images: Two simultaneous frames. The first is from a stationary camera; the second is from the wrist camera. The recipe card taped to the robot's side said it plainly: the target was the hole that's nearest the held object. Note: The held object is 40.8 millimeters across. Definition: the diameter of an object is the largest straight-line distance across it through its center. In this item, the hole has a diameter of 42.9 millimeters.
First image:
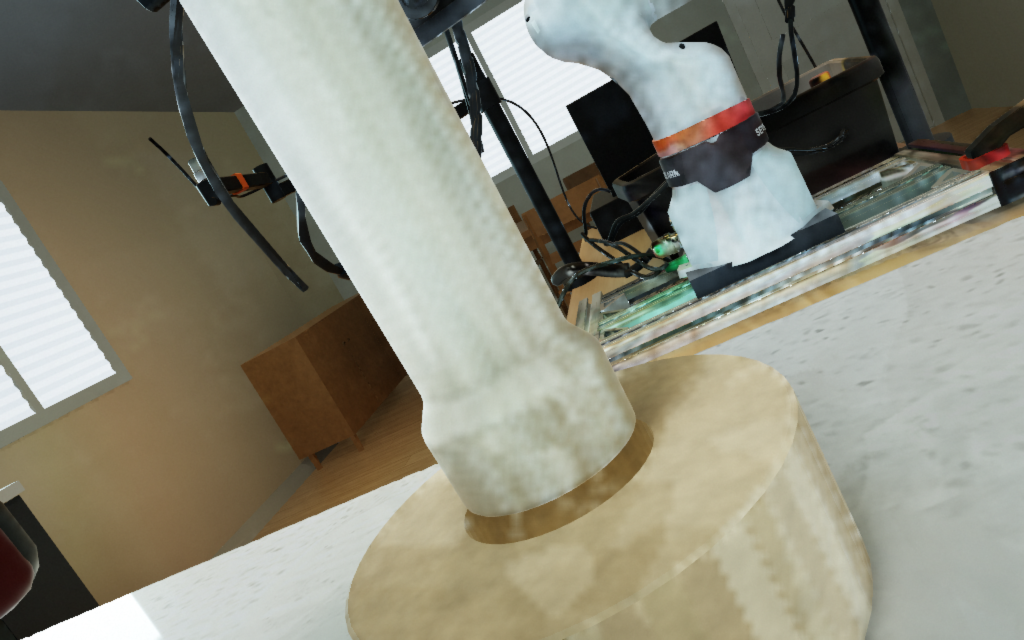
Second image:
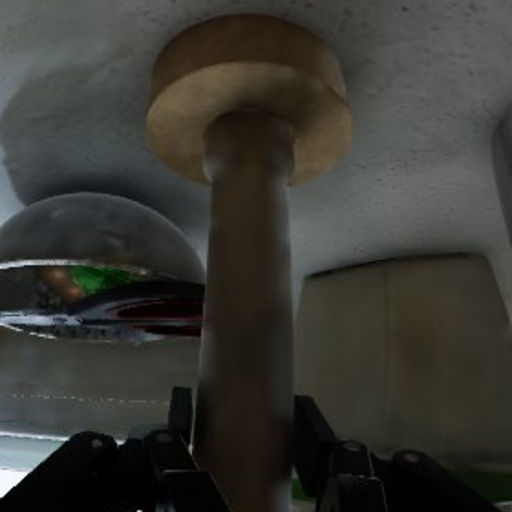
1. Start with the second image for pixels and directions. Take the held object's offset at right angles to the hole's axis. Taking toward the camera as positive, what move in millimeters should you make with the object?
-2.9 mm
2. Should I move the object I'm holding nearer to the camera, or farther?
I should move it farther.
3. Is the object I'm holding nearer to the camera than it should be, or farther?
It's nearer than it should be.
